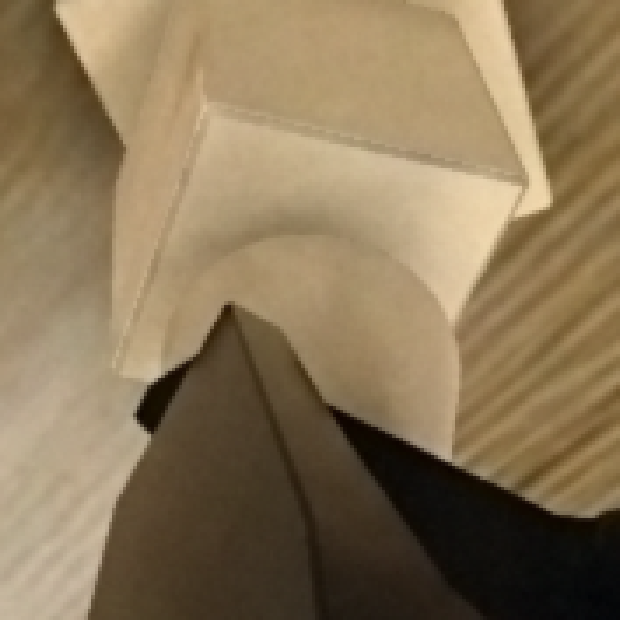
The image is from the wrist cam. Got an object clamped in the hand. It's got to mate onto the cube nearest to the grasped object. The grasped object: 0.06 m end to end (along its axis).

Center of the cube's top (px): (313, 285)
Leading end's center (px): (308, 371)
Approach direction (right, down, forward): [-0.08, -0.60, 0.80]
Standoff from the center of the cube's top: 9.4 mm
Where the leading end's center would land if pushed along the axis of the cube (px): (295, 295)

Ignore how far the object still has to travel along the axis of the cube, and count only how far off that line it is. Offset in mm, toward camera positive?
-0.7 mm

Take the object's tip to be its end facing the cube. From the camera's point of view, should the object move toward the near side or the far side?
Toward the near side.

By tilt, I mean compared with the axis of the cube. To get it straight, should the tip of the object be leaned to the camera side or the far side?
Lean it 19° to the camera side.

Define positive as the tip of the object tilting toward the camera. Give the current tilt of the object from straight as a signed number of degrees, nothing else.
-19

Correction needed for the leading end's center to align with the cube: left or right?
Right
